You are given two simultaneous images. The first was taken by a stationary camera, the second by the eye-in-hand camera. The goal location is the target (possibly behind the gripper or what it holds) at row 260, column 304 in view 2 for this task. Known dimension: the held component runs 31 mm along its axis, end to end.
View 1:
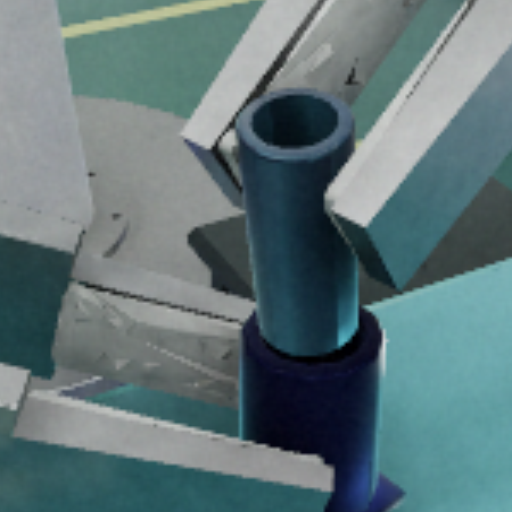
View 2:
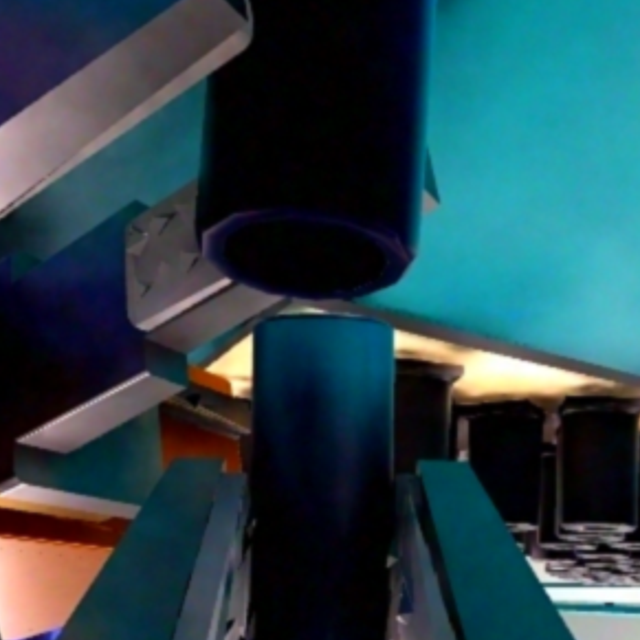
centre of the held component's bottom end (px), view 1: [308, 320]
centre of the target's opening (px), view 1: [312, 330]
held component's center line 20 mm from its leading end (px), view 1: [300, 200]
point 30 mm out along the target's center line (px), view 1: [317, 123]
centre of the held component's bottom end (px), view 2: [323, 325]
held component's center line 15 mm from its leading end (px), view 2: [321, 494]
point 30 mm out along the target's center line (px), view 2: [275, 616]
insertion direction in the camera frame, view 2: [0.07, -0.98, 0.18]
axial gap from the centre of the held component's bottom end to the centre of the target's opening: 4.5 mm
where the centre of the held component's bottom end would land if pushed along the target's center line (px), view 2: [327, 277]
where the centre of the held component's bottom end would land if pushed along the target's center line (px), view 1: [308, 348]
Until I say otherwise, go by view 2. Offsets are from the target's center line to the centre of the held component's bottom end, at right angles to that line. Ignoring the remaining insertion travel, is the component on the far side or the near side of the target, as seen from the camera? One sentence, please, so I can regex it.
It is on the far side.
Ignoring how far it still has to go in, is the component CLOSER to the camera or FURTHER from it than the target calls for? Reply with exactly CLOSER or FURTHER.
FURTHER
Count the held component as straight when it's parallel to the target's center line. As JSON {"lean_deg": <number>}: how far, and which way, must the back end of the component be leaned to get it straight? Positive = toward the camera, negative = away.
{"lean_deg": 10}
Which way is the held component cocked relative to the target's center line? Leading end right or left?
left
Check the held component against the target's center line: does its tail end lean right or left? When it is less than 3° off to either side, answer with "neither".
right
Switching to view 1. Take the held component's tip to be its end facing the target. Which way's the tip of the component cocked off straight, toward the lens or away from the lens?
Away
